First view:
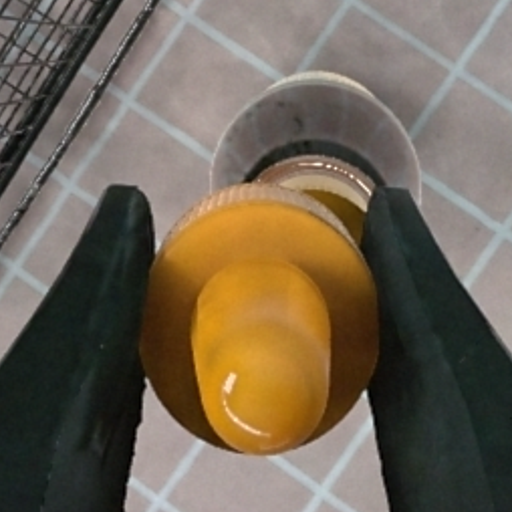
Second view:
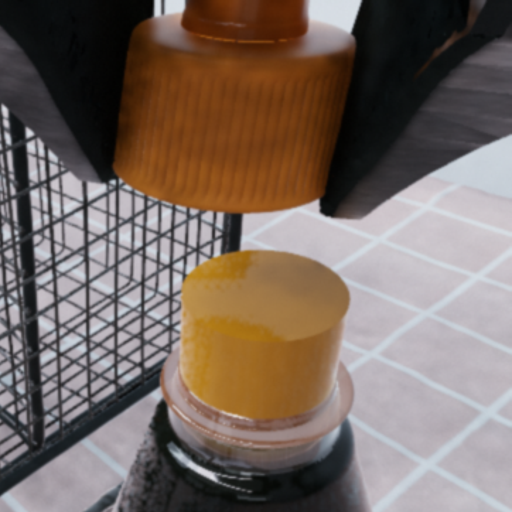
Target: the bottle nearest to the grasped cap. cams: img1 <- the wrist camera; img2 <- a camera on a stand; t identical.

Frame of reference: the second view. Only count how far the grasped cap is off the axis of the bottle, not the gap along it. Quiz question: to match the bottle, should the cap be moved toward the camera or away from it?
Toward it
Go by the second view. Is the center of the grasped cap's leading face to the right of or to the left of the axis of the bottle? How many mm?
7.7 mm left
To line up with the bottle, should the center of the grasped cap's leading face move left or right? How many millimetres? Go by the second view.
7.7 mm right
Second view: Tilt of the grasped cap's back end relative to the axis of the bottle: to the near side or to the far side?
far side
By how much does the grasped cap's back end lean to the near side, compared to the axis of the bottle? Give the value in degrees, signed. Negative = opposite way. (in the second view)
-7
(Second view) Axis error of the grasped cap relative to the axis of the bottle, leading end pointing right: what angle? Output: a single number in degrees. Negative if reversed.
-6
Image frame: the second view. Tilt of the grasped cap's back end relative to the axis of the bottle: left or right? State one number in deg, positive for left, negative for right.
-6
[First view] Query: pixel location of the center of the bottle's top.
(312, 263)
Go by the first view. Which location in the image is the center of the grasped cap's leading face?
(257, 293)
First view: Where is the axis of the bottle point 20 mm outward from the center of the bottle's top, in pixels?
(311, 302)
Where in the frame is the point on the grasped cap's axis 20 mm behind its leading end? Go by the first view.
(259, 328)
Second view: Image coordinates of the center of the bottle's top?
(262, 292)
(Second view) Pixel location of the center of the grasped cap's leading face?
(219, 170)
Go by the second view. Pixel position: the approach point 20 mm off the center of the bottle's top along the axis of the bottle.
(273, 179)
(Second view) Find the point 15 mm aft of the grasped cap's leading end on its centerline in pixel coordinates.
(235, 67)
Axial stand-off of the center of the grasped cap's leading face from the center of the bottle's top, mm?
20.4 mm
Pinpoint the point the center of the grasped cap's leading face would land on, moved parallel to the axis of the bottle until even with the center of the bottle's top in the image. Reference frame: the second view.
(213, 283)
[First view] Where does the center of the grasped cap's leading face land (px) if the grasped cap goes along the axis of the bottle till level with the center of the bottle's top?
(267, 254)
